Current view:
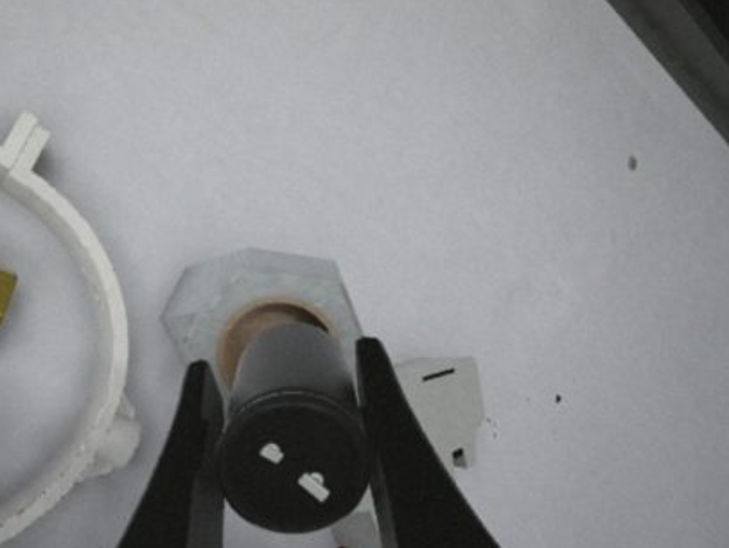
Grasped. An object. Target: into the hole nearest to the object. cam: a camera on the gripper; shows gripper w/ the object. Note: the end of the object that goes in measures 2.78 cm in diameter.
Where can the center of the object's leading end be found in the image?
(293, 373)
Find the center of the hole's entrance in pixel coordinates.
(278, 356)
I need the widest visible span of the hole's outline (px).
112 px
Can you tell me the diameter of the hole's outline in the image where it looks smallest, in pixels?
103 px
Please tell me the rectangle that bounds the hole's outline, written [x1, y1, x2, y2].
[223, 303, 334, 406]
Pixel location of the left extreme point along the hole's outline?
(223, 353)
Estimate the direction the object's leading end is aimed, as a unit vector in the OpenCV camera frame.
[0.02, -0.29, 0.96]
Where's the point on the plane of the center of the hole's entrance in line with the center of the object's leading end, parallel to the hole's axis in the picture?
(294, 345)
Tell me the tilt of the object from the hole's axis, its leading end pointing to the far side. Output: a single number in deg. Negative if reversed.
+0.8
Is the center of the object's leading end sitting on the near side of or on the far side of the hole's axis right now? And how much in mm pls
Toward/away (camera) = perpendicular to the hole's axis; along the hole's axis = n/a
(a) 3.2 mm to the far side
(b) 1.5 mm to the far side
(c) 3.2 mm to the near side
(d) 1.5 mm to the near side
c
